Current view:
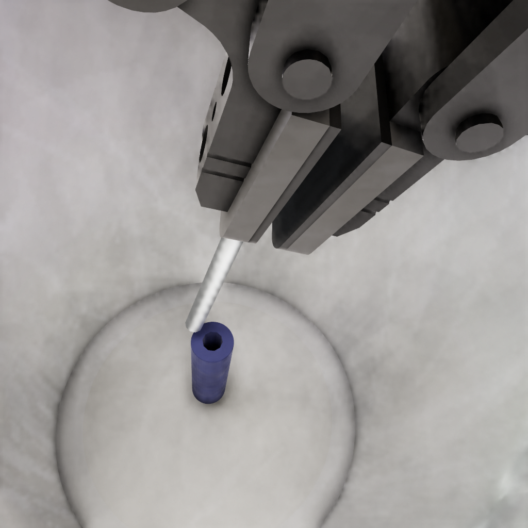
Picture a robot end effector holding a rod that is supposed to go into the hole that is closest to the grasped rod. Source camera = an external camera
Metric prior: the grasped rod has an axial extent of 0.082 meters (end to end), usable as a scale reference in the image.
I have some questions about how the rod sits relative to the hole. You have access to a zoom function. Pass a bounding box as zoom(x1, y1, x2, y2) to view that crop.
zoom(150, 250, 280, 380)
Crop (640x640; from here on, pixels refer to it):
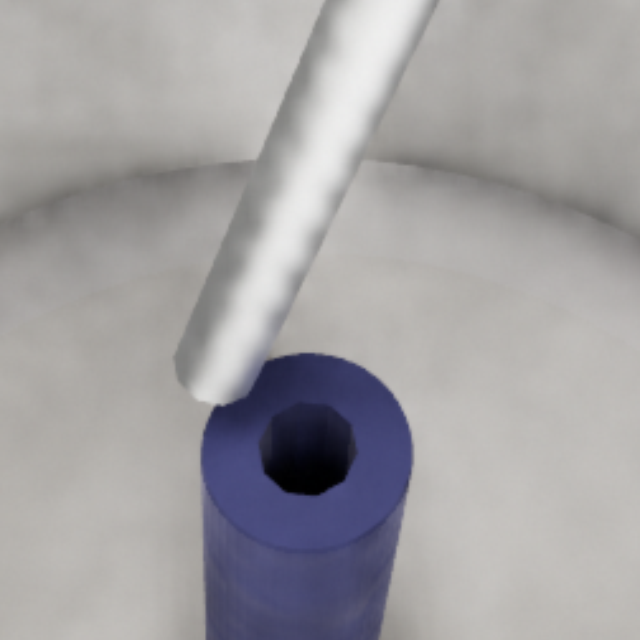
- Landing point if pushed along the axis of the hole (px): [216, 385]
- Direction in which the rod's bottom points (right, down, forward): [-0.35, 0.63, 0.69]
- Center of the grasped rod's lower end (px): [215, 366]
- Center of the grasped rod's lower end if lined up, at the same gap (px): [309, 430]

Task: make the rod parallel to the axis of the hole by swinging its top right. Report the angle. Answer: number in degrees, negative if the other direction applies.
-14

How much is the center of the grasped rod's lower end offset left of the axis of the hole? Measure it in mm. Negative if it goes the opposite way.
+6.3

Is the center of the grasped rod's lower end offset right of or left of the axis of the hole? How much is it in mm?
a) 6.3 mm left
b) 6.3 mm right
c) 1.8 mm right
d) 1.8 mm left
a

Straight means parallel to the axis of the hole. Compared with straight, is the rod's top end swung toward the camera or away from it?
The top end is swung away from the camera.

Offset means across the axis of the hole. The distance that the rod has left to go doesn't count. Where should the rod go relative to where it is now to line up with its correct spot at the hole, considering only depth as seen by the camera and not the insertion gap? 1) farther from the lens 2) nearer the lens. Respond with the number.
2
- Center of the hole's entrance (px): [308, 448]
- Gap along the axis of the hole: 3.0 mm
